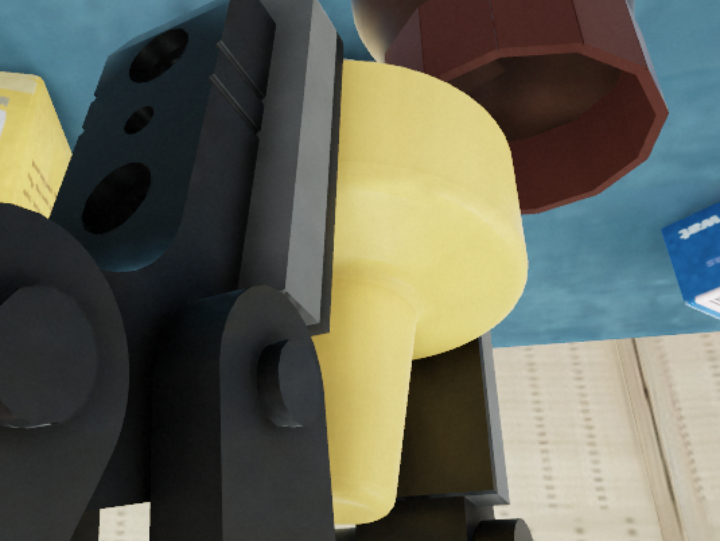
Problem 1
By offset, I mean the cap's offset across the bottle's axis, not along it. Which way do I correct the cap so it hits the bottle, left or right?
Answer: right

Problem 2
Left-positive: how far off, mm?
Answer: 22.6 mm

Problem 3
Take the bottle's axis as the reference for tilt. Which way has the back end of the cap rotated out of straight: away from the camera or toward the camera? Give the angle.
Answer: Toward the camera, 3°

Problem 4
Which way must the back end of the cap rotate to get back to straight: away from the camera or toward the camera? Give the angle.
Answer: Away from the camera, 3°
